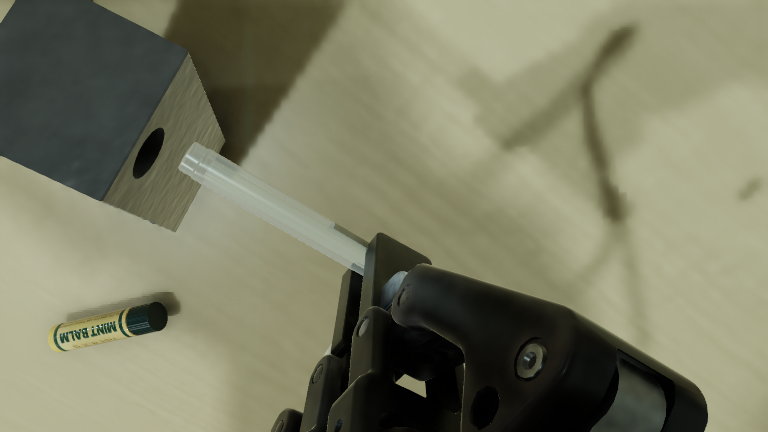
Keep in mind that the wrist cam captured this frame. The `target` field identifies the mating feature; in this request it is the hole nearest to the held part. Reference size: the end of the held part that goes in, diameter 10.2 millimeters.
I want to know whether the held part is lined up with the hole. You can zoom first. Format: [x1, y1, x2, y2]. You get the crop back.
[100, 60, 310, 270]
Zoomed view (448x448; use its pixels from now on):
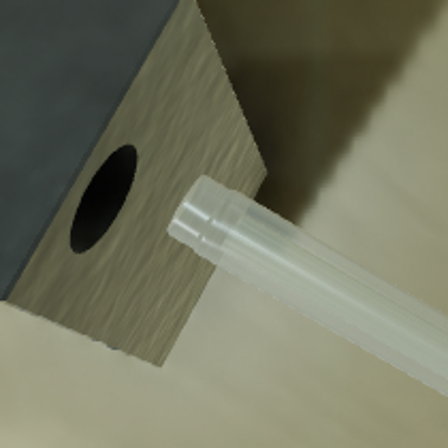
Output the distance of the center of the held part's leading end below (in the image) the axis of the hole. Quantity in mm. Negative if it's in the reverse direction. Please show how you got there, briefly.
Leading end at (184, 203), hole at (104, 199)
Gap along the axis ≈ 8.7 mm
Pushed straight in, it lands at (124, 174)
Its miss has a component of 30.9 px up in the image
Scale that way ≈ 7.46 px/mm
Offset = 30.9 / 7.46 = 4.1 mm
So: -4.1
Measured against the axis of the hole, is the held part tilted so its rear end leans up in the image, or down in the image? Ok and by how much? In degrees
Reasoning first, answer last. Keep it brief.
Leading end at (184, 203)
30 mm back along its center line: (377, 315)
If it were straight, that would be at (385, 300)
The difference has a component of 16.7 px down in the image
At about 7.07 px/mm, that's 16.7 / 7.07 = 2.4 mm
Its rear end leans asin(2.4 / 30) = 5° that way, so its leading end points up in the image
So: down, 5°
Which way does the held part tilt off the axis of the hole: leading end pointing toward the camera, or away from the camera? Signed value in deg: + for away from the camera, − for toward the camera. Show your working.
If it were straight, the held part would be seen about 76° from end-on
It's seen about 84° from end-on
Its rear end leans 84 - 76 = 8° away from the camera, so its leading end points toward the camera
So: -8
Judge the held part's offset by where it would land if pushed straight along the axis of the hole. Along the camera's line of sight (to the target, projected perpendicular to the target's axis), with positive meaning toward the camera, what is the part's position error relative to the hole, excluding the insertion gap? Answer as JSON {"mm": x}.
{"mm": -2.6}
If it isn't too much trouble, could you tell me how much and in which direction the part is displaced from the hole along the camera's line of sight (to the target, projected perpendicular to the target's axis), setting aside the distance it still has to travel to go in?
2.6 mm away from the camera
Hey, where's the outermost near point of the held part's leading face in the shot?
(181, 201)
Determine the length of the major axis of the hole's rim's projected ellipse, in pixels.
122 px
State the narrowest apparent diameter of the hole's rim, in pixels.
40 px
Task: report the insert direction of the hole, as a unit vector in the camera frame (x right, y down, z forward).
[-0.89, -0.44, -0.12]
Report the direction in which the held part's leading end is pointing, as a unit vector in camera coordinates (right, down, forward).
[-0.82, -0.50, -0.26]
